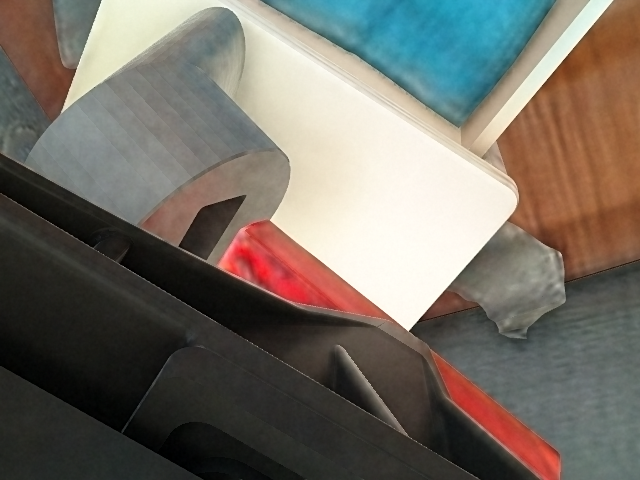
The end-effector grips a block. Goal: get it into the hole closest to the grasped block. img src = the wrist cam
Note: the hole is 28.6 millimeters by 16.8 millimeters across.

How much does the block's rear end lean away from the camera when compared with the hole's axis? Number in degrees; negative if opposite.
+4

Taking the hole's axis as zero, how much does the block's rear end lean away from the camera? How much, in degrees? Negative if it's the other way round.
+4

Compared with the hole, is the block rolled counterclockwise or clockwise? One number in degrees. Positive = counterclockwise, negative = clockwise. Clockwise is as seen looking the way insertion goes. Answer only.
-12

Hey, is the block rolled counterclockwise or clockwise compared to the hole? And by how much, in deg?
Clockwise, 12°

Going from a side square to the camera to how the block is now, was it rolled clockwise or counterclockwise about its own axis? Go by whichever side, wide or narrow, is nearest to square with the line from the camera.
Counterclockwise

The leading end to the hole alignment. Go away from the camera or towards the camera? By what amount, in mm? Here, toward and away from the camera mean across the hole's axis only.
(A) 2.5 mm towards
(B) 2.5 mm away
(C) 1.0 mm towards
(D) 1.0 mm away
B
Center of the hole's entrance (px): (201, 240)
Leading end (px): (225, 265)
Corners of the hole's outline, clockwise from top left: (200, 207), (248, 193), (201, 268), (154, 287)
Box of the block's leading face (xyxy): [180, 216, 267, 316]
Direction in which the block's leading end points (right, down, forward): [-0.77, -0.61, 0.17]
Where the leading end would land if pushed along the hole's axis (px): (199, 236)
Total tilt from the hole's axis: 9°
